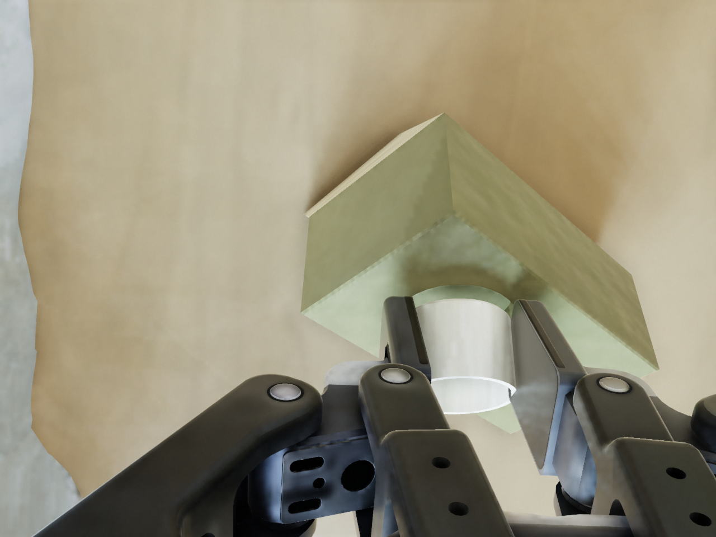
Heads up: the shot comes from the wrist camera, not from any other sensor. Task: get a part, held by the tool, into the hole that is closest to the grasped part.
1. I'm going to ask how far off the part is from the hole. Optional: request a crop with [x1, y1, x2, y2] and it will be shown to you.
[270, 180, 580, 490]
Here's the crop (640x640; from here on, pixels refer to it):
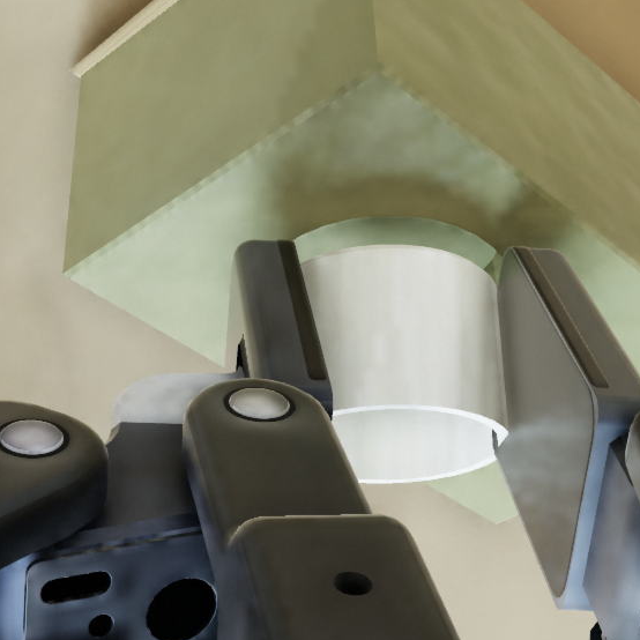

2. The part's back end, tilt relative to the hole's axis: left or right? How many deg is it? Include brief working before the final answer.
Leading end at (380, 290)
10 mm back along its center line: (385, 372)
If it were straight, that would be at (386, 363)
The difference has a component of 2.1 px left
At about 9.12 px/mm, that's 2.1 / 9.12 = 0.2 mm
Its back end leans asin(0.2 / 10) = 1° that way, so its leading end points right
Answer: 1 degree left

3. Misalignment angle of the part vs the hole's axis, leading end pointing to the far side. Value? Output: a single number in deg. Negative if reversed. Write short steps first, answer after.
If it were straight, the part would be seen about 53° from end-on
It's seen about 66° from end-on
Its back end leans 66 - 53 = 13° to the far side, so its leading end points to the near side
Answer: -13

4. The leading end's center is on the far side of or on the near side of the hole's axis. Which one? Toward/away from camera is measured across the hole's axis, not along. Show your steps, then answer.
Leading end at (380, 290), hole at (381, 299)
Gap along the axis ≈ 6.5 mm
Pushed straight in, it lands at (377, 246)
Its miss has a component of 53.7 px to the near side
Scale that way ≈ 5.15 px/mm
Offset = 53.7 / 5.15 = 10.4 mm
Answer: Near side

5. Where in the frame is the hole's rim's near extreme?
(374, 215)

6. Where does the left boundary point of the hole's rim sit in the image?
(250, 308)

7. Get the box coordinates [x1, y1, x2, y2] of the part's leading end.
[267, 240, 495, 334]

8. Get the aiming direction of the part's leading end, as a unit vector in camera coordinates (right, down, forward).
[0.01, -0.88, 0.48]
